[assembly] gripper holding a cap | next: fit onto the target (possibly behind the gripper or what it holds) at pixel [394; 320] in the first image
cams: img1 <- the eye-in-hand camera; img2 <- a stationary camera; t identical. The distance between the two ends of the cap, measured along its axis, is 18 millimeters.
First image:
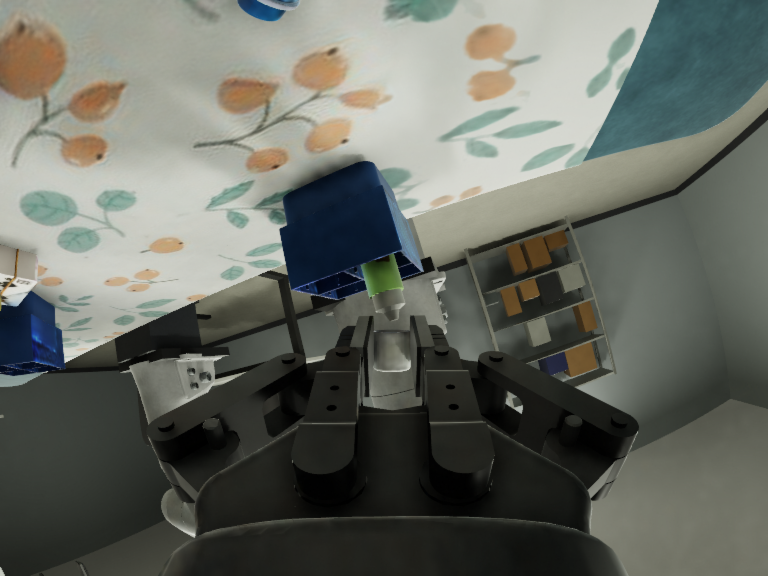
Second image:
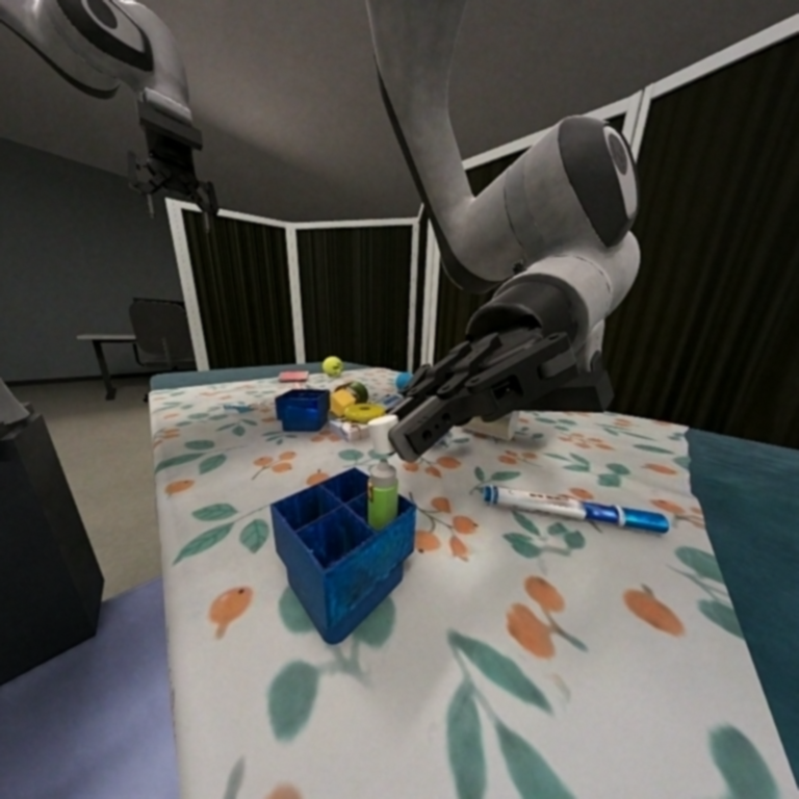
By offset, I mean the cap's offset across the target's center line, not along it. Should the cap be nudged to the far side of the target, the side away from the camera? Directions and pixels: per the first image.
Yes
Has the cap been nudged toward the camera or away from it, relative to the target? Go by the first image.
Toward it
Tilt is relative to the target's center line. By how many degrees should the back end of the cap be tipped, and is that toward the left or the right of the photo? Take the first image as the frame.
15.2°, toward the right.
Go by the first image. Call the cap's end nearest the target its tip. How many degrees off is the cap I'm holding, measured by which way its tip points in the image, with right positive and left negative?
15.2°
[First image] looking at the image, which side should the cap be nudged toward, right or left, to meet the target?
right
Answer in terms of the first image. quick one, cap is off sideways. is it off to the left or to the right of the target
to the left
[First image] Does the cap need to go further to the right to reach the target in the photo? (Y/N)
Y
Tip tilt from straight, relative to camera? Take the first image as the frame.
7.7° toward the camera.
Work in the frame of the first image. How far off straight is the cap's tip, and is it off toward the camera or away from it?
7.7°, toward the camera
